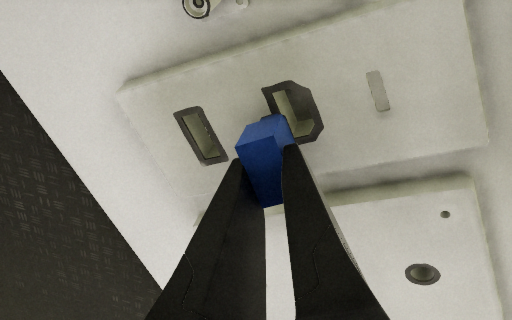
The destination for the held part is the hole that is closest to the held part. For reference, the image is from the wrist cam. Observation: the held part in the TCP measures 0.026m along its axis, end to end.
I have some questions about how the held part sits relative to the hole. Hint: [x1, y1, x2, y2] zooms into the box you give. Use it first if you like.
[200, 60, 390, 250]
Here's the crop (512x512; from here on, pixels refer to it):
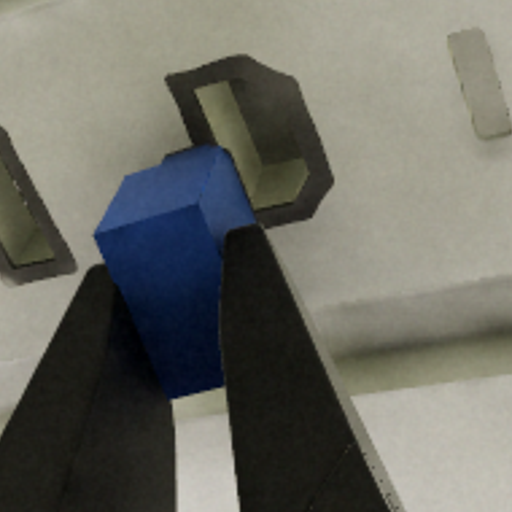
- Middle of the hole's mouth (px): (256,145)
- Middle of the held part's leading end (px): (218,205)
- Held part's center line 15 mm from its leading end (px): (199,258)
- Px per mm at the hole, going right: 8.3
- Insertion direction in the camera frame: [0.26, -0.59, 0.77]
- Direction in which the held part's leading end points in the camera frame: [0.19, -0.45, 0.87]
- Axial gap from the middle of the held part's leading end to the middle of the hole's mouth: 3.1 mm
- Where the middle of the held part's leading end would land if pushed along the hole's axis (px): (224,191)
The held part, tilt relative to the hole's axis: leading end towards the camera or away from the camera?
Away
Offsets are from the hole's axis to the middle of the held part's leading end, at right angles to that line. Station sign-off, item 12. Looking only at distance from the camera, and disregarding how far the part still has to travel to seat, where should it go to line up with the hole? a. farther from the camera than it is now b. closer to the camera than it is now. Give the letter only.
b
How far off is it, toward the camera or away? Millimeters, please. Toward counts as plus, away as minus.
-8.1 mm
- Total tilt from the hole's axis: 11°
